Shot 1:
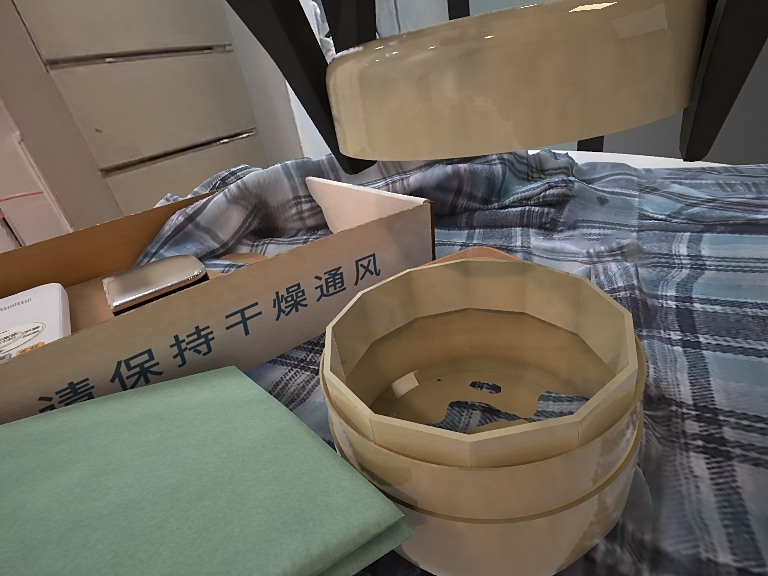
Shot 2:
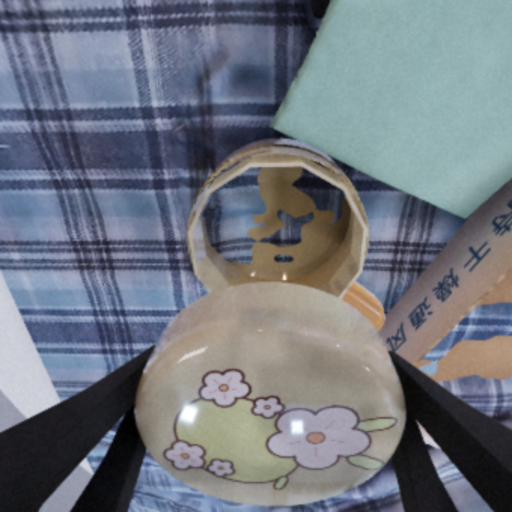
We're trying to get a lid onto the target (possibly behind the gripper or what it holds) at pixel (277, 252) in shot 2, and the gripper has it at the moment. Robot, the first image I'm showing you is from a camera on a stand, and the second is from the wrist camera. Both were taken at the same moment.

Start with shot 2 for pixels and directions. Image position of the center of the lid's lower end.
x=270, y=383
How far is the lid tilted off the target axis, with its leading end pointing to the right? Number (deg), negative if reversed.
0
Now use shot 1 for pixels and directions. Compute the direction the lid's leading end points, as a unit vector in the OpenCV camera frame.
[0.17, 0.87, 0.47]
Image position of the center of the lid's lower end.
x=494, y=119
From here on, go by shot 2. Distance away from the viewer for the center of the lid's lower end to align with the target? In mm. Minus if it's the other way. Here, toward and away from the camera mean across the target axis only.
-27
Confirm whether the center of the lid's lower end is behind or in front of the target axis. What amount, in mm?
Behind, 27 mm
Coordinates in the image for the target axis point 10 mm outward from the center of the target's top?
x=277, y=264
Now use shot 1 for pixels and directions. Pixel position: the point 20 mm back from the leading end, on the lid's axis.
x=491, y=19
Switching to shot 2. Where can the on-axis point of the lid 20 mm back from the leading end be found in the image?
x=269, y=441
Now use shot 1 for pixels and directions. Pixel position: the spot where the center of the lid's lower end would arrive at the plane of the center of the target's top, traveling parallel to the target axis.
x=499, y=269
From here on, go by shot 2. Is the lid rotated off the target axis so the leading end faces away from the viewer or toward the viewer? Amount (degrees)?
Away, 1 degree
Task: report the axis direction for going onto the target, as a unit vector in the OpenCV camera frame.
[0.02, -0.48, 0.88]
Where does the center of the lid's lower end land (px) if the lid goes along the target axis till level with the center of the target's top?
x=272, y=310
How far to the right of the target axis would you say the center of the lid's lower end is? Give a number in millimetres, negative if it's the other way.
-2
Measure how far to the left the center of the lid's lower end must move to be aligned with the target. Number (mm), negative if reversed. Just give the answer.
-2
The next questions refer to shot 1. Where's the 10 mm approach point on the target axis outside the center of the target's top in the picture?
x=463, y=283
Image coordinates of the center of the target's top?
x=466, y=321
